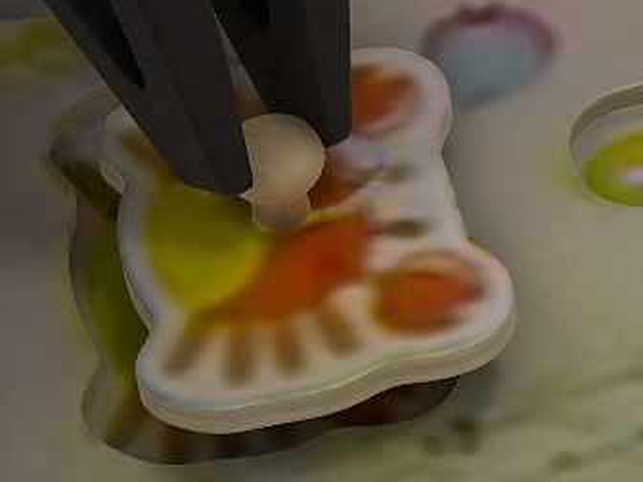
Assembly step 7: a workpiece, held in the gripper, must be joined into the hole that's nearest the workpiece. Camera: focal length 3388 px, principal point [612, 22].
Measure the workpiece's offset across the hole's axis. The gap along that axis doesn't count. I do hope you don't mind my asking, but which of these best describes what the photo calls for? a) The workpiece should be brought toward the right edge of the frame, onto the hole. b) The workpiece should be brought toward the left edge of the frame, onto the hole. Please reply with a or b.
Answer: b

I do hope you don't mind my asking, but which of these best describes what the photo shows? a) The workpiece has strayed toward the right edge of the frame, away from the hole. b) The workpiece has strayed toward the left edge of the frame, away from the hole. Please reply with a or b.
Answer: a

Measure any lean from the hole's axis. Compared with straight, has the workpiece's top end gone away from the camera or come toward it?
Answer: Away

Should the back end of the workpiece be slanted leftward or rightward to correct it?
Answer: It should be slanted rightward.

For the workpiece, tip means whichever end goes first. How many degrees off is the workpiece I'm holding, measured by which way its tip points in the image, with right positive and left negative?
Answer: 6°

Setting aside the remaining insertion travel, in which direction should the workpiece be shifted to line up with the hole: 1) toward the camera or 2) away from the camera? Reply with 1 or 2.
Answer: 2
